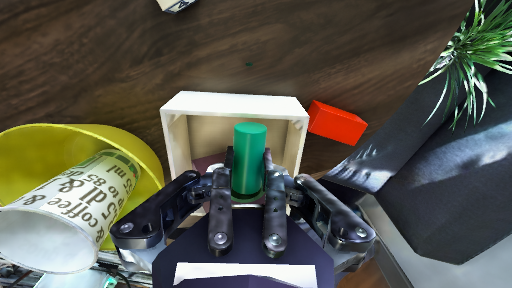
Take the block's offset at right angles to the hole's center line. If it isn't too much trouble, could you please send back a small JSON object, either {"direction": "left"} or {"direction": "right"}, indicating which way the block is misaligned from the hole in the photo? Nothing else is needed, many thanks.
{"direction": "right"}
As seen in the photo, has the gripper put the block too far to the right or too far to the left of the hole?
It has put it too far to the right.
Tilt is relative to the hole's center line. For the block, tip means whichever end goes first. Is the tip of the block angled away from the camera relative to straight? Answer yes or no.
no
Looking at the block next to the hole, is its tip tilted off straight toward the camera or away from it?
Its tip is tilted off toward the camera.
